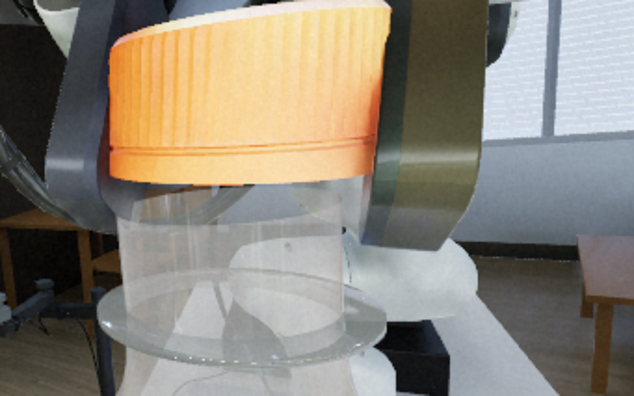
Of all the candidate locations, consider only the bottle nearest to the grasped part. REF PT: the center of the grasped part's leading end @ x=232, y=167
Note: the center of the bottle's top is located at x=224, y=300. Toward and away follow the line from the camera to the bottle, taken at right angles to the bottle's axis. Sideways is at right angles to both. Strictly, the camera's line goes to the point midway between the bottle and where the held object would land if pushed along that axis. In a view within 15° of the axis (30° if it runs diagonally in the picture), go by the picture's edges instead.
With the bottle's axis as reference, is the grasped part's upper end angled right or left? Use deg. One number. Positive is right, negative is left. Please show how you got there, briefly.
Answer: Bottom at x=232, y=167
10 mm back along its center line: x=234, y=85
If it were straight, that would be at x=228, y=86
The difference has a component of 7.0 px right
At about 9.48 px/mm, that's 7.0 / 9.48 = 0.7 mm
Its upper end leans asin(0.7 / 10) = 4° that way, so its bottom points left
Final answer: 4
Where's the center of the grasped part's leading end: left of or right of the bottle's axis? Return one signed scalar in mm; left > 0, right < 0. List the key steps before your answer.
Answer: Bottom at x=232, y=167, bottle at x=224, y=300
Gap along the axis ≈ 17.5 mm
Pushed straight on, it lands at x=239, y=300
Its miss has a component of 14.2 px right
Scale that way ≈ 8.63 px/mm
Offset = 14.2 / 8.63 = 1.6 mm
Final answer: -1.6
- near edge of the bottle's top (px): x=225, y=354
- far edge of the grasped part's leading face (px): x=230, y=156
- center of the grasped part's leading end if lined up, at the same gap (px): x=217, y=169
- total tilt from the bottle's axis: 4°
